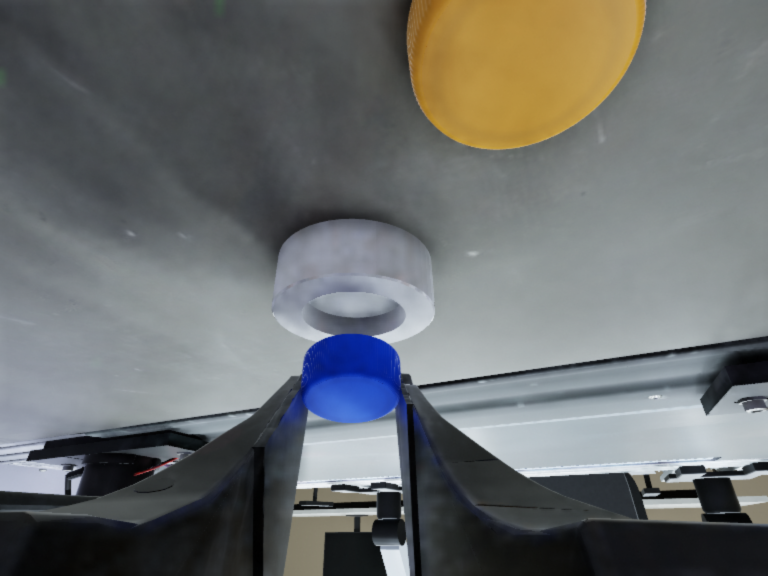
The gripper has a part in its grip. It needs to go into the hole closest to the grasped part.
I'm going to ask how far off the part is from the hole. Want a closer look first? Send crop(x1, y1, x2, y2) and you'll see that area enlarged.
crop(280, 270, 460, 450)
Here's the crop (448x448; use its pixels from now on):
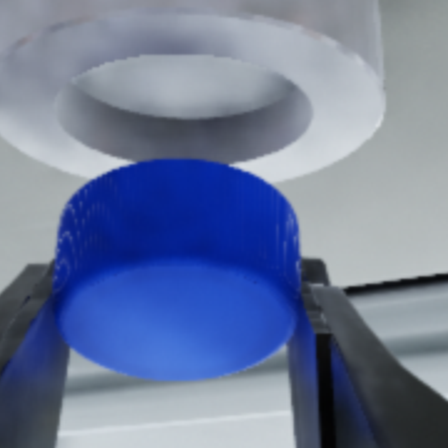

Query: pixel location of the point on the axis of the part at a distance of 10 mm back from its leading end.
(177, 301)

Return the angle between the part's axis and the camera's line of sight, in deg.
54.7

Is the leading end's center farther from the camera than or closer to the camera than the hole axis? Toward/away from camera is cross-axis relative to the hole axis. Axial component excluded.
Farther

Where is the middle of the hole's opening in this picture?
(184, 116)

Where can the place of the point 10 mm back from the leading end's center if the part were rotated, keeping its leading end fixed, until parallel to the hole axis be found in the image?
(177, 310)

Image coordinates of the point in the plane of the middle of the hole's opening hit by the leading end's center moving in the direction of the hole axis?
(182, 124)

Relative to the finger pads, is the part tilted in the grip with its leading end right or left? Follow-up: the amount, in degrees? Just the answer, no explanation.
0.5° left

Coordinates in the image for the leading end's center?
(179, 234)

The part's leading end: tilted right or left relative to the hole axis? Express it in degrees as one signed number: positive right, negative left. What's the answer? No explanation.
-0.1

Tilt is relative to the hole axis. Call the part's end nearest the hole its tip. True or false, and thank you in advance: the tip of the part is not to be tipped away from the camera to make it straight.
True

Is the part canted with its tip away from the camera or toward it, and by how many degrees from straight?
Tip away from the camera, 15.7°

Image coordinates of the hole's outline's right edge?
(312, 119)
